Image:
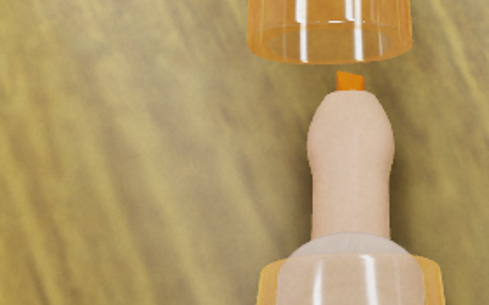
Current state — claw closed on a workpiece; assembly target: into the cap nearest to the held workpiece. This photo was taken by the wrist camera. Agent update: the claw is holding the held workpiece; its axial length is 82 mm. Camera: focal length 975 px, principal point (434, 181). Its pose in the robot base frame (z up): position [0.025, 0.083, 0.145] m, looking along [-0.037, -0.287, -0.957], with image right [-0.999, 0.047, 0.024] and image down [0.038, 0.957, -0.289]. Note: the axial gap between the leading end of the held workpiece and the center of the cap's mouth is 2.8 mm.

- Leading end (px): (350, 71)
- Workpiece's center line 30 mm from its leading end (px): (351, 250)
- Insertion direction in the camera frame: [-0.05, -0.96, 0.28]
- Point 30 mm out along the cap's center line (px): (333, 236)
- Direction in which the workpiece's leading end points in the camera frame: [-0.04, -0.90, 0.44]
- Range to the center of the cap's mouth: 15.1 cm
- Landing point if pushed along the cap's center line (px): (349, 55)
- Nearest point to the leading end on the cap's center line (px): (330, 61)
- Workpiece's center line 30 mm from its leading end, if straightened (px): (354, 260)

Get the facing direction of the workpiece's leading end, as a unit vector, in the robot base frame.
[-0.01, -0.99, -0.17]

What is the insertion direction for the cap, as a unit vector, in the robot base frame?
[0.00, -1.00, 0.00]

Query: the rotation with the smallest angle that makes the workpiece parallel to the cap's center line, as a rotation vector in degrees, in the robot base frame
[-10, 0, 0]

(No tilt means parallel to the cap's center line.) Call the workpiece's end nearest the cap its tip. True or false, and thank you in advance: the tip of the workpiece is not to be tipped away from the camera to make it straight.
True

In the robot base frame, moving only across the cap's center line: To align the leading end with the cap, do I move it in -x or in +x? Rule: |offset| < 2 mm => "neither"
+x

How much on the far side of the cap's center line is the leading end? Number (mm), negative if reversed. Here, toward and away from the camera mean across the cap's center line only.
4.0

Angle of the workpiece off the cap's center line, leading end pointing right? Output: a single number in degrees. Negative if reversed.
1
